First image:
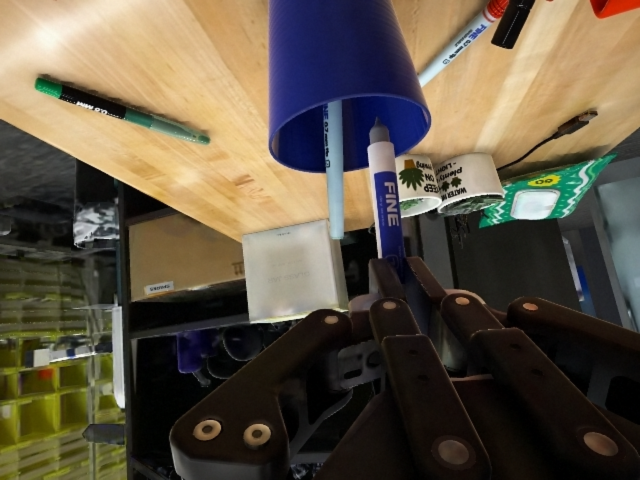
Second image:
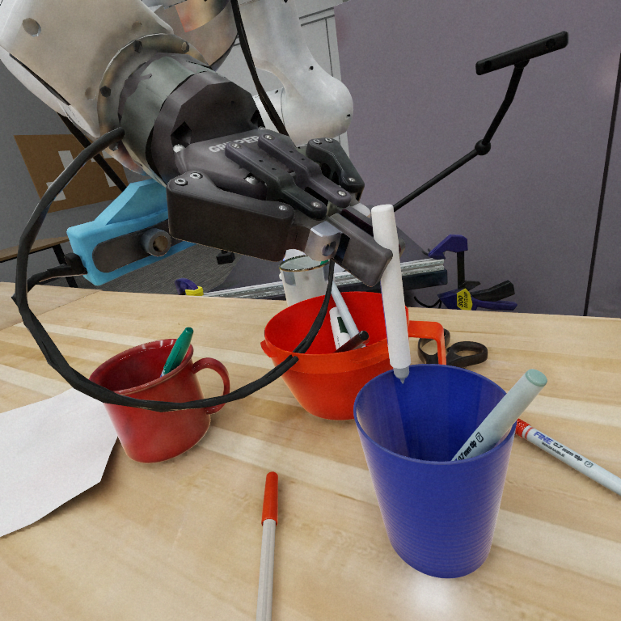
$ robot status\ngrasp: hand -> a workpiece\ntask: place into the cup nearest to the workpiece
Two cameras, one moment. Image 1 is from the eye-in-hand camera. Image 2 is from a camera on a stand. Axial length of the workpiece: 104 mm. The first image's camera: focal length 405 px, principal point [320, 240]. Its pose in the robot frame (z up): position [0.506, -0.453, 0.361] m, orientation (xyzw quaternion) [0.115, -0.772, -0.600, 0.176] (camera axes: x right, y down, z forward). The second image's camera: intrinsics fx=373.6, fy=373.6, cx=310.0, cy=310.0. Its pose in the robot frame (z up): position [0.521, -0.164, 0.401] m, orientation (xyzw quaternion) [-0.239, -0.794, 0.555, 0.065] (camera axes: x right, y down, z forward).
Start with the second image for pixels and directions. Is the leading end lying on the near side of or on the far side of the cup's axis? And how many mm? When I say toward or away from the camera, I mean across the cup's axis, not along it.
far side, 19.8 mm
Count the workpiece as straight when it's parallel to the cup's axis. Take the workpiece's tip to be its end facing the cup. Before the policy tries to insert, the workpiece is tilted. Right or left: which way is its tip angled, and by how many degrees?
Right, 2 degrees
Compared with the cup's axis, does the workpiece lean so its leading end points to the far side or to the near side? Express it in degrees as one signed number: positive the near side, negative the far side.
-4
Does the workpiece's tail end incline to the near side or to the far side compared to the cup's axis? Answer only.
near side
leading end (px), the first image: [377, 116]
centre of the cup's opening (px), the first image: [349, 141]
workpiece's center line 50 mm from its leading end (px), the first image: [387, 223]
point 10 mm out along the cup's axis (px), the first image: [352, 159]
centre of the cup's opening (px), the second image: [429, 404]
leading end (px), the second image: [402, 383]
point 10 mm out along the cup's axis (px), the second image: [428, 388]
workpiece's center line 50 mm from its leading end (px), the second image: [393, 308]
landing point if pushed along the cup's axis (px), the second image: [402, 383]
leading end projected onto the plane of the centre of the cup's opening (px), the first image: [377, 116]
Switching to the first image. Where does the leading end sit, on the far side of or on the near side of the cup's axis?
near side
